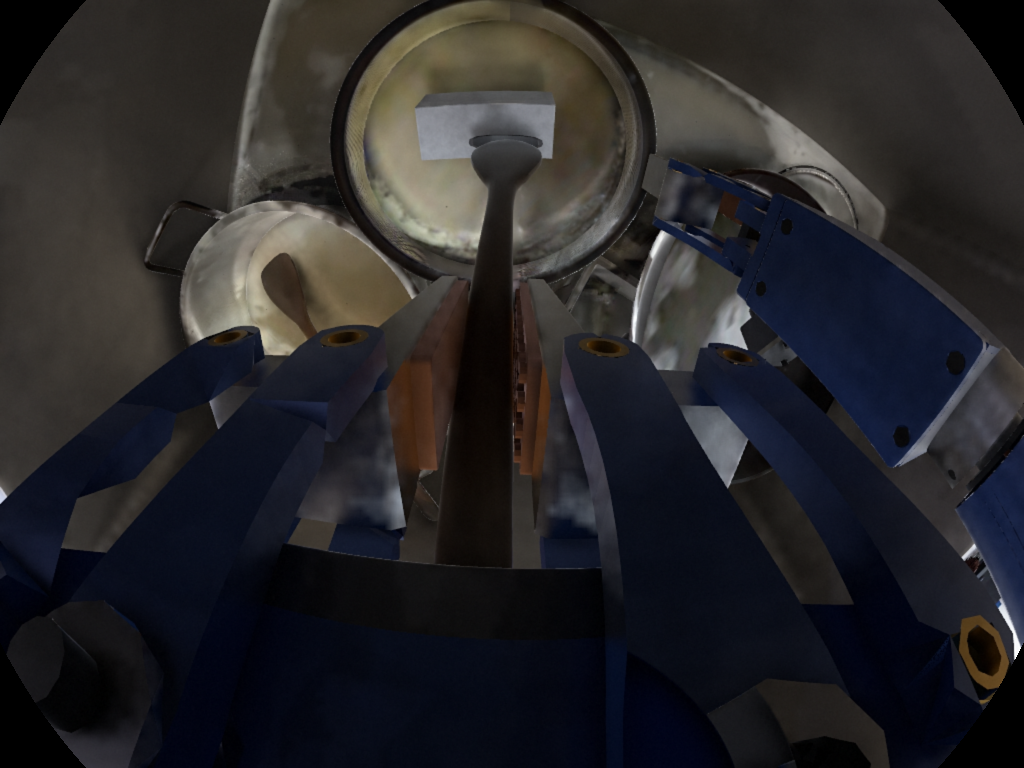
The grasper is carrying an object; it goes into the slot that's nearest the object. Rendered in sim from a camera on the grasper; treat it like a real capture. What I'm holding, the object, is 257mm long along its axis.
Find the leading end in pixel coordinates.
(508, 142)

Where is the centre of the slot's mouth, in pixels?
(505, 142)

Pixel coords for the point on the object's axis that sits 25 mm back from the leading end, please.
(507, 154)

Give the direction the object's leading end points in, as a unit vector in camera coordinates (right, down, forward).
[0.02, -0.78, 0.63]

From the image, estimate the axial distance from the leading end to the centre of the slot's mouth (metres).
0.0002 m

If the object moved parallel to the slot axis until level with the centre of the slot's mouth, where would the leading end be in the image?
(508, 142)

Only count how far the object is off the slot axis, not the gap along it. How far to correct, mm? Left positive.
1.6 mm

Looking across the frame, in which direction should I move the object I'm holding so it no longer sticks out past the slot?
To the left.

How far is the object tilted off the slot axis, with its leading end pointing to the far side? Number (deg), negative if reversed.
4.7

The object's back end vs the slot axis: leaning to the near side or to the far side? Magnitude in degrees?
Near side, 4.7°

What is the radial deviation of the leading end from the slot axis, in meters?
0.0016 m

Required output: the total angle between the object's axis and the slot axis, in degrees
4.7°
